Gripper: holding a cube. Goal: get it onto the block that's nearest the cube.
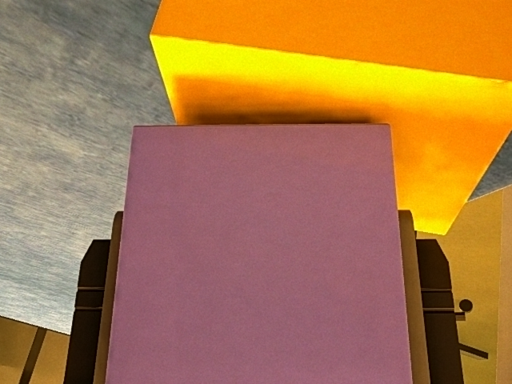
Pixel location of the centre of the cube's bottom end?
(263, 177)
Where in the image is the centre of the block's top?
(325, 155)
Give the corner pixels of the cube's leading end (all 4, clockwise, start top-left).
(132, 124), (391, 122), (360, 217), (173, 217)
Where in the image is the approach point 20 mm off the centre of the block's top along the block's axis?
(311, 236)
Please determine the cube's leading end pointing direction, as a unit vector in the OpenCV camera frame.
[0.01, -0.92, 0.40]
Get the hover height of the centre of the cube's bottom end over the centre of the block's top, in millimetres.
7 mm
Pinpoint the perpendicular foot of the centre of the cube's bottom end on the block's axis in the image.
(320, 181)
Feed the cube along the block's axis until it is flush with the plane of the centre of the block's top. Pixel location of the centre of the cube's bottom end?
(269, 152)
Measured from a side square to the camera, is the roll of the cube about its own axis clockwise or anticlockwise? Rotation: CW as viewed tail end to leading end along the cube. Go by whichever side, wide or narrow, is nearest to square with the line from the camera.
Anticlockwise
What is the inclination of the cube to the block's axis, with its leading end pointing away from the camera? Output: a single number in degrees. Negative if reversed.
-1
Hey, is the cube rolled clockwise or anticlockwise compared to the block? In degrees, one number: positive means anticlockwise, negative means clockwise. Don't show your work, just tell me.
-1
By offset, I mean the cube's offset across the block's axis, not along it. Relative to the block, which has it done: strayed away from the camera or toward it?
away
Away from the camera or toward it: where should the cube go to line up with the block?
Toward it
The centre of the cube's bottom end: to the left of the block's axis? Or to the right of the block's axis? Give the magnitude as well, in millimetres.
Left, 13 mm
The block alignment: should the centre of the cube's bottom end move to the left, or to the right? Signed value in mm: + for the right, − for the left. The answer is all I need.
+13
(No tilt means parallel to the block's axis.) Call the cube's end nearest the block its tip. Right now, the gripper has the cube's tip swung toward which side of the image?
Left
